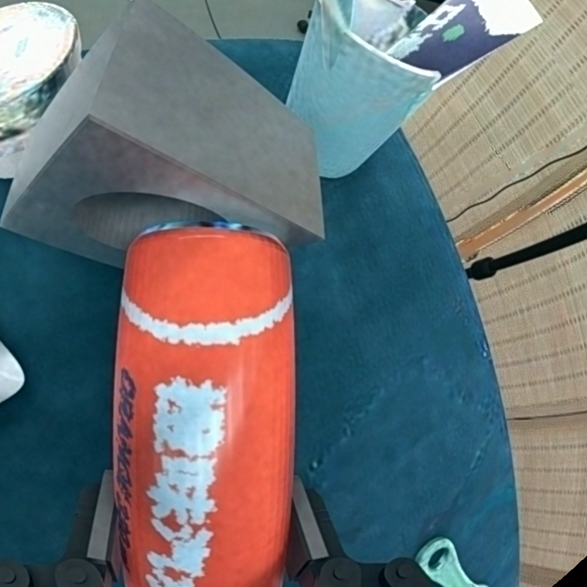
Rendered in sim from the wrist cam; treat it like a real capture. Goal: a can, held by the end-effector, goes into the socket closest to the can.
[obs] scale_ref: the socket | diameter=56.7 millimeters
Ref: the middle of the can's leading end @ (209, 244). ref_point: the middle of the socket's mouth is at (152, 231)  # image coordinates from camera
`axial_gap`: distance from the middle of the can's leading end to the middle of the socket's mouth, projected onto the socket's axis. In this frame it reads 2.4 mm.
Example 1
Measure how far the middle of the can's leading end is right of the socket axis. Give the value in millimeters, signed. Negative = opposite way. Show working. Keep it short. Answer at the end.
Leading end at (209, 244), socket at (152, 231)
Gap along the axis ≈ 2.4 mm
Pushed straight in, it lands at (209, 238)
Its miss has a component of 57.9 px right
Scale that way ≈ 2.91 px/mm
Offset = 57.9 / 2.91 = 19.9 mm
Final answer: 19.9
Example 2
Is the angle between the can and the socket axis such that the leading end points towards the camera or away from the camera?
towards
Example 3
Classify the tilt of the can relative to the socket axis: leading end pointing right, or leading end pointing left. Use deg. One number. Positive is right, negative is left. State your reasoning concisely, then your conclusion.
Leading end at (209, 244)
50 mm back along its center line: (204, 392)
If it were straight, that would be at (200, 393)
The difference has a component of 5.4 px right
At about 3.2 px/mm, that's 5.4 / 3.2 = 1.7 mm
Its back end leans asin(1.7 / 50) = 2° that way, so its leading end points left
Final answer: -2
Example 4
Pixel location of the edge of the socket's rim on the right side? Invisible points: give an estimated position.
(233, 240)
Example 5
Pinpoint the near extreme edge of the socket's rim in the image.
(148, 193)
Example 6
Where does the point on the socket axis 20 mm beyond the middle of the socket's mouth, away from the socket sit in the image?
(144, 288)
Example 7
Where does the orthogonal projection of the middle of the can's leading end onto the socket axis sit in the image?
(151, 238)
